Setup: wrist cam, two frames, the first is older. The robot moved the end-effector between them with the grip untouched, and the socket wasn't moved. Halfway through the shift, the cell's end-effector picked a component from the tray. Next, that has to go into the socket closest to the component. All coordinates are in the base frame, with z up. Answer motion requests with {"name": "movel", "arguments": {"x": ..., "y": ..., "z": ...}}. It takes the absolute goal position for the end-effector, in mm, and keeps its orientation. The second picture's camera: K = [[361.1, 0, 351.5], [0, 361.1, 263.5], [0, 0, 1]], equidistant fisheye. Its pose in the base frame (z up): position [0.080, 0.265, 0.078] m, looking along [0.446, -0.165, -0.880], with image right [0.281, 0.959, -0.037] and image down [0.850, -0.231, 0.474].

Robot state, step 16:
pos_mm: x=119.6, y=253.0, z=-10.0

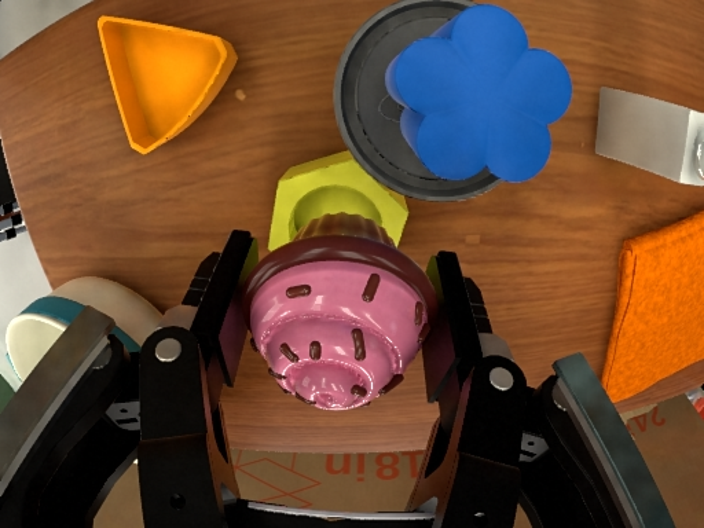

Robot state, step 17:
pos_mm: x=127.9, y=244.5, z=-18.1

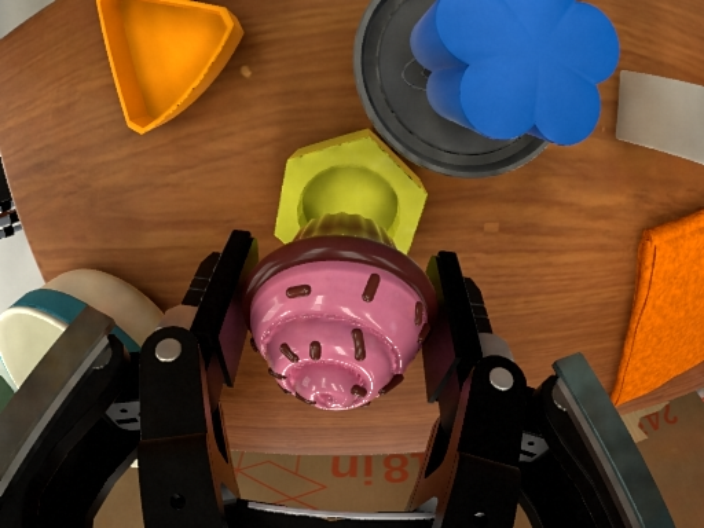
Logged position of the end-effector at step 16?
x=119.6, y=253.0, z=-10.0
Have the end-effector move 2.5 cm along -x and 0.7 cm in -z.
{"name": "movel", "arguments": {"x": 102.9, "y": 244.5, "z": -25.1}}
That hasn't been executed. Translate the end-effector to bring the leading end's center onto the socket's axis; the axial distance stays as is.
{"name": "movel", "arguments": {"x": 125.8, "y": 245.3, "z": -18.1}}
